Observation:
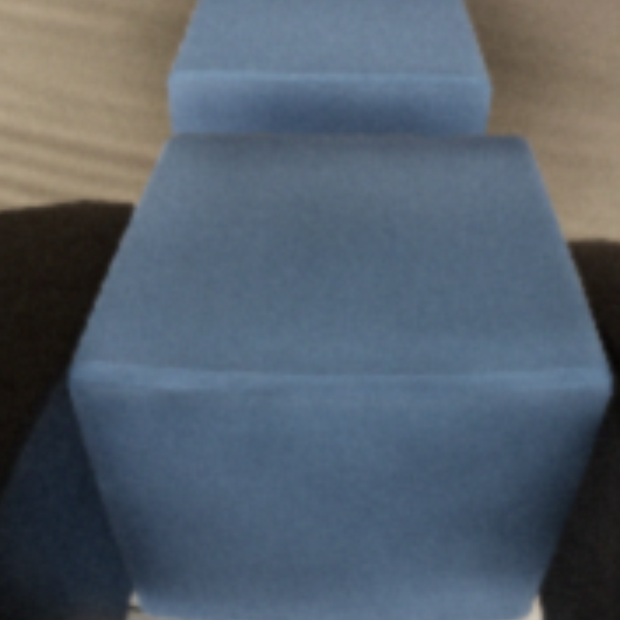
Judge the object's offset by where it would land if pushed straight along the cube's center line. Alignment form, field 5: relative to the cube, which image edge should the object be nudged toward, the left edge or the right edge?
Left edge
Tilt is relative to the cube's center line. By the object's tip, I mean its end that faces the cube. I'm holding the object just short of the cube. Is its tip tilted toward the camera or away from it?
Away from the camera.
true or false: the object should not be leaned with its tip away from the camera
true
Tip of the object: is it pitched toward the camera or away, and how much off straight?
Away, 5°
